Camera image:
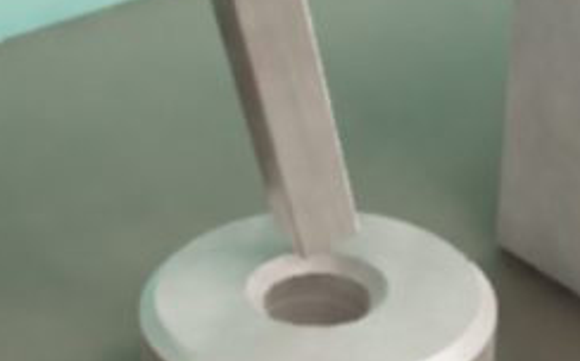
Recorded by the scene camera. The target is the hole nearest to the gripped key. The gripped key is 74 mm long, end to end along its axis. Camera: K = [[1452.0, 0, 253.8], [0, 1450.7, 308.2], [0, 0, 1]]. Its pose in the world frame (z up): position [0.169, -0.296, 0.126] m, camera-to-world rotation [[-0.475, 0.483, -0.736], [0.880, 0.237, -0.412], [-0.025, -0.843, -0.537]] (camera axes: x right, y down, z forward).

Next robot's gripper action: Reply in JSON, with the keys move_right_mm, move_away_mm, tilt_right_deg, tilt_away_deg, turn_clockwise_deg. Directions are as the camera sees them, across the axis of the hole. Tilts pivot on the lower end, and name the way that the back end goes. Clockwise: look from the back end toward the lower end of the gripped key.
{"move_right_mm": -0.1, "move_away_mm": -3.5, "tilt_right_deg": 10, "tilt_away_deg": 16, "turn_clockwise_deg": 0}

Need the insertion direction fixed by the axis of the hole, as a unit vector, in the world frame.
[0.00, 0.00, -1.00]

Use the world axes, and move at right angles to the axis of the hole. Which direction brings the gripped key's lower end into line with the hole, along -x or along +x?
+x

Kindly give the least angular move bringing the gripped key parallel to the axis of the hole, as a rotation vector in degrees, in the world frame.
[-2, -19, 0]

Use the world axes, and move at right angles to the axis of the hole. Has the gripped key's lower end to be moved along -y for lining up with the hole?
No

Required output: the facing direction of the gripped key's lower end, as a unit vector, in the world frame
[-0.33, 0.04, -0.94]

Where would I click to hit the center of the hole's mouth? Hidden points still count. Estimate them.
(317, 287)

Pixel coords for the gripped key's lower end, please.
(318, 230)

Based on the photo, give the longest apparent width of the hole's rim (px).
134

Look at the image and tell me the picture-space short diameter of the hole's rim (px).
70

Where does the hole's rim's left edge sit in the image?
(249, 287)

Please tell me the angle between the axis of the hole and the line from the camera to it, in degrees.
58

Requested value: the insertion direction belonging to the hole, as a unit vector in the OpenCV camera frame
[0.02, 0.84, 0.54]

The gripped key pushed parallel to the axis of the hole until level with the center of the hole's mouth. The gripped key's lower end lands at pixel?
(318, 272)

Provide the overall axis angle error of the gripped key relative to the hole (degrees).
19
